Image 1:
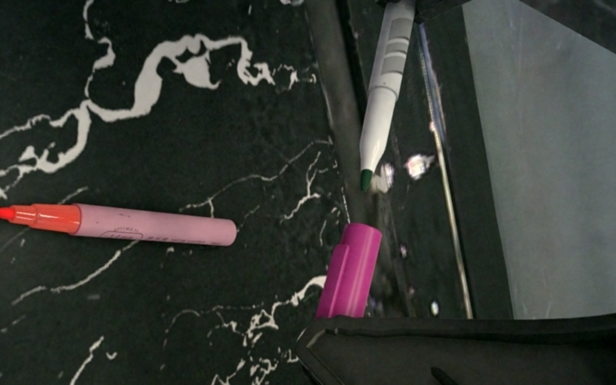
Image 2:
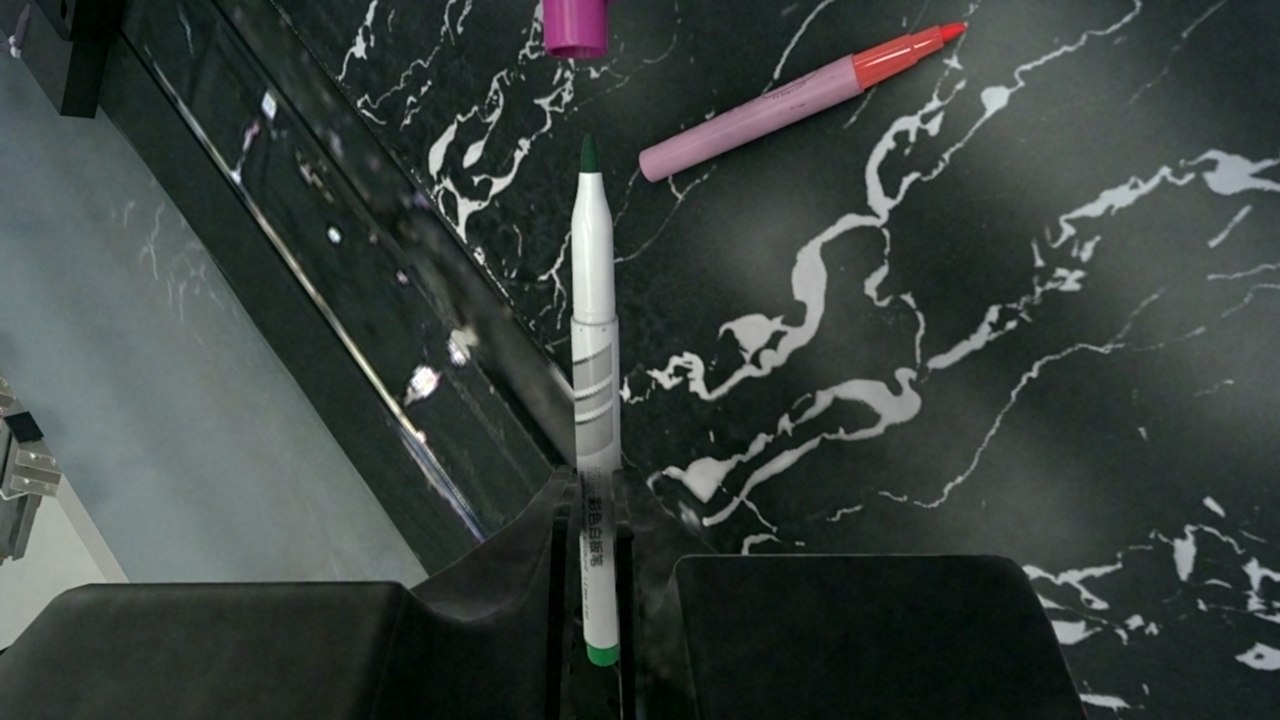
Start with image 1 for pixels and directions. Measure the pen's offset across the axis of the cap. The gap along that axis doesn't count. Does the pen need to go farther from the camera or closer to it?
Closer to the camera, by 3.3 mm.
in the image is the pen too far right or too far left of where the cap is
too far left
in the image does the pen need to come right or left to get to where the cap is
right
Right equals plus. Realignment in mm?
2.9 mm
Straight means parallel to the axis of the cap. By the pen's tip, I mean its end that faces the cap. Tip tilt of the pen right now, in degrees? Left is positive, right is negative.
-2.7°
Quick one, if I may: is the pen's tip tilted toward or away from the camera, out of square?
Toward
